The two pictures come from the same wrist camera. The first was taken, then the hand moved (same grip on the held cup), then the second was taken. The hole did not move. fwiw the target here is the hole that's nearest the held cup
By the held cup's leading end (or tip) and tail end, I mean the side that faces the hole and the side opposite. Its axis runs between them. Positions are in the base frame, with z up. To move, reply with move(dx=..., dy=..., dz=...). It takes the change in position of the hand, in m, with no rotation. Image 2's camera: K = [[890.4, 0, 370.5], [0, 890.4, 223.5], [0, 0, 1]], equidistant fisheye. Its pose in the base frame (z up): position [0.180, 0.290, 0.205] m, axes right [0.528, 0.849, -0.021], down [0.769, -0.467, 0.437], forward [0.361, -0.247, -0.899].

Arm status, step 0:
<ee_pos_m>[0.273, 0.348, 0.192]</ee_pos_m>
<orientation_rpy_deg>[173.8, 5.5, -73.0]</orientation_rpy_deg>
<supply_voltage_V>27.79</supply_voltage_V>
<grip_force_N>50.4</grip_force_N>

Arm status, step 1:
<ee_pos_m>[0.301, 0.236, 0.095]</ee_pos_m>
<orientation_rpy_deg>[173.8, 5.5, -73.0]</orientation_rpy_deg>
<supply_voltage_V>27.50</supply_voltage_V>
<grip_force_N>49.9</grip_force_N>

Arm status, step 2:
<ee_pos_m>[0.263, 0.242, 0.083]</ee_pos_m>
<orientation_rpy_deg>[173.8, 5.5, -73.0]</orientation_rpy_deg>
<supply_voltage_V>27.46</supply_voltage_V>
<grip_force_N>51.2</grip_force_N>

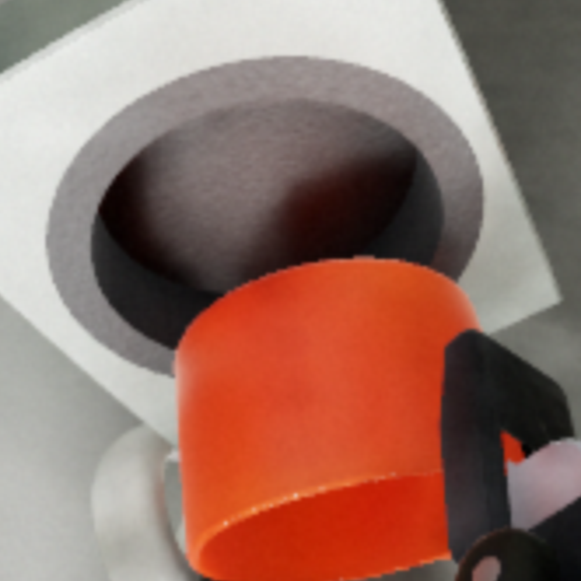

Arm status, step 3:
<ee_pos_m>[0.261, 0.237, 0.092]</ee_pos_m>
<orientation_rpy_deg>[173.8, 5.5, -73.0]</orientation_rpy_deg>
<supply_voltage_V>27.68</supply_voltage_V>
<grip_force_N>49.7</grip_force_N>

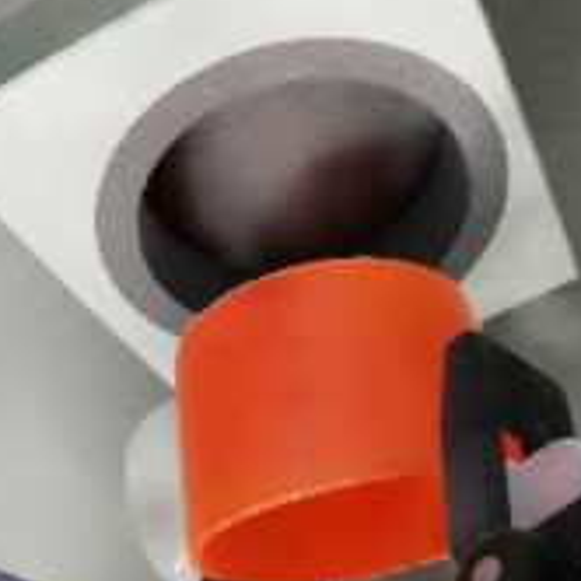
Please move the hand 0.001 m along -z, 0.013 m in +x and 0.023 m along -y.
move(dx=0.013, dy=-0.023, dz=-0.001)
